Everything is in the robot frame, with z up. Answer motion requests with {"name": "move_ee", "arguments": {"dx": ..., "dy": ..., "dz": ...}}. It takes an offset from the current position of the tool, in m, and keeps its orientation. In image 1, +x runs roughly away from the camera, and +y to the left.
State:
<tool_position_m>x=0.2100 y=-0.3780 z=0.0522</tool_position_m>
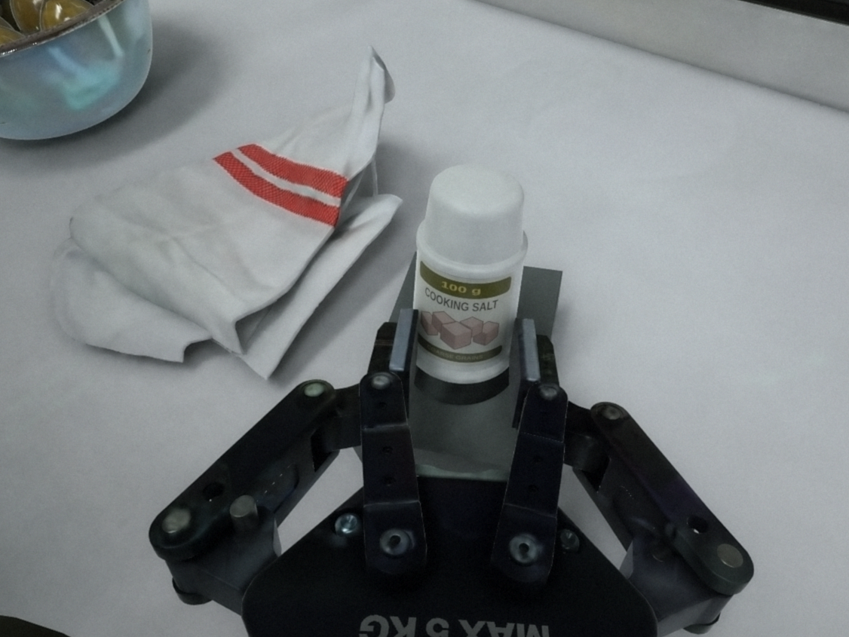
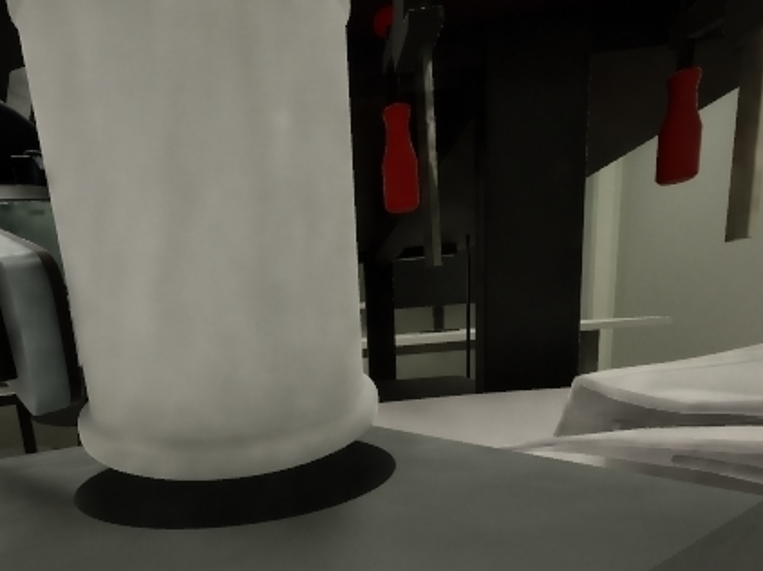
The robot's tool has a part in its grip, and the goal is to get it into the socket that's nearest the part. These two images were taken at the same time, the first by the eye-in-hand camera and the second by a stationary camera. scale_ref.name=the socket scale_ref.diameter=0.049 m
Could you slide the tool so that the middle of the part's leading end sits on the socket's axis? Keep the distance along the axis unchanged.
{"name": "move_ee", "arguments": {"dx": 0.0005, "dy": -0.0002, "dz": 0.0000}}
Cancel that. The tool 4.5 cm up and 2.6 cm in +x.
{"name": "move_ee", "arguments": {"dx": 0.0260, "dy": 0.0000, "dz": 0.0450}}
